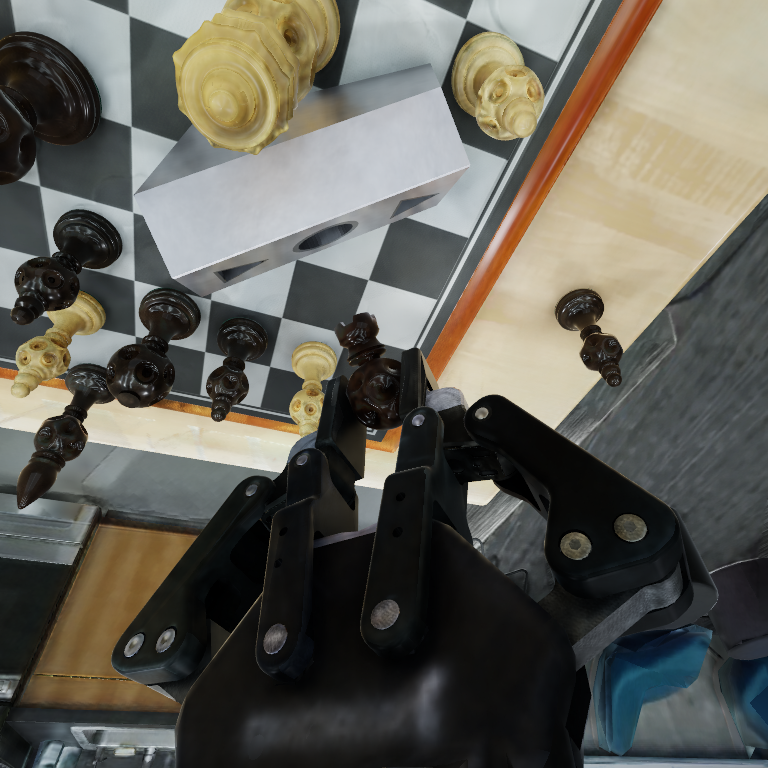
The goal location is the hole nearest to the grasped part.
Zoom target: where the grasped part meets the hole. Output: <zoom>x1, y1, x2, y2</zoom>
<zoom>240, 210, 520, 490</zoom>
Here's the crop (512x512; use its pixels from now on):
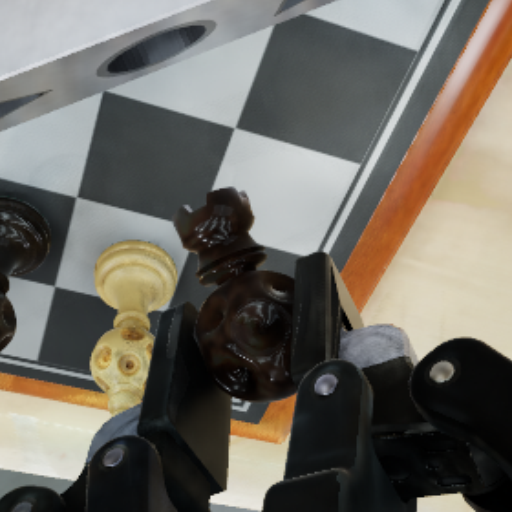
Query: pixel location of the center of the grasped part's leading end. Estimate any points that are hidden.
(207, 203)
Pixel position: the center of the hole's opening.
(156, 49)
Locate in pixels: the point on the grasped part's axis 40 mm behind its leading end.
(279, 381)
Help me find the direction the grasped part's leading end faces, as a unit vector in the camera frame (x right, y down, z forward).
[-0.37, -0.92, 0.15]
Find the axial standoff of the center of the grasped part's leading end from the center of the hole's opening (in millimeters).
33 mm
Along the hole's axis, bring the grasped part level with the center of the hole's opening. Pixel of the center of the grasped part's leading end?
(144, 52)
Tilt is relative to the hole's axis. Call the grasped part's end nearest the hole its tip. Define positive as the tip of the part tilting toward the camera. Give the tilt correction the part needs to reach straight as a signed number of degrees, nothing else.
15.0
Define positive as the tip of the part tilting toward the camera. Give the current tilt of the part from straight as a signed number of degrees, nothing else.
-15.0
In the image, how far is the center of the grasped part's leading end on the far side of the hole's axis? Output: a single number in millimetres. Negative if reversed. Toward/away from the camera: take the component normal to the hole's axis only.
-2
